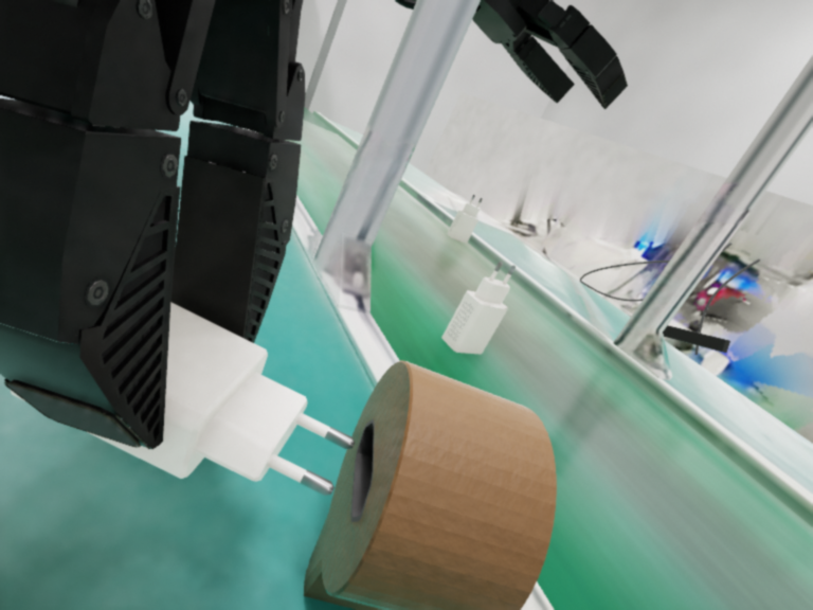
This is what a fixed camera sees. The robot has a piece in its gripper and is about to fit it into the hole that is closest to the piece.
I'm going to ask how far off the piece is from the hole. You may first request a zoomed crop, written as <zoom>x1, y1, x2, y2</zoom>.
<zoom>120, 230, 500, 610</zoom>
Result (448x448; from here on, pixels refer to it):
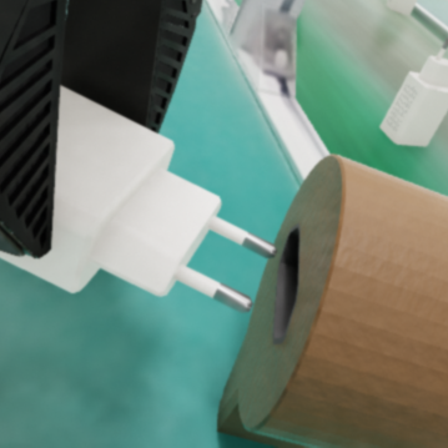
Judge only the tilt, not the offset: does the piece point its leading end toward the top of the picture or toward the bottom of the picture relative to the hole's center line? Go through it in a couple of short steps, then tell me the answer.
Leading end at (264,279)
50 mm back along its center line: (83,189)
If it were straight, that would be at (60,214)
The difference has a component of 31.1 px toward the top of the picture
At about 4.46 px/mm, that's 31.1 / 4.46 = 7.0 mm
Its rear end leans asin(7.0 / 50) = 8° that way, so its leading end points toward the bottom of the picture
Answer: Down
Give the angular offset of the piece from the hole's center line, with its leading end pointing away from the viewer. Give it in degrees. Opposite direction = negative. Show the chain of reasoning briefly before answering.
If it were straight, the piece would be seen about 79° from end-on
It's seen about 88° from end-on
Its rear end leans 88 - 79 = 9° away from the viewer, so its leading end points toward the viewer
Answer: -9
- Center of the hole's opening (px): (287,278)
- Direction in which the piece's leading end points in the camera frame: [0.90, 0.44, 0.00]
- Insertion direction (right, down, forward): [0.91, 0.37, 0.20]
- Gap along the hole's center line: 4.9 mm
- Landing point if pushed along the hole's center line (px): (282,285)
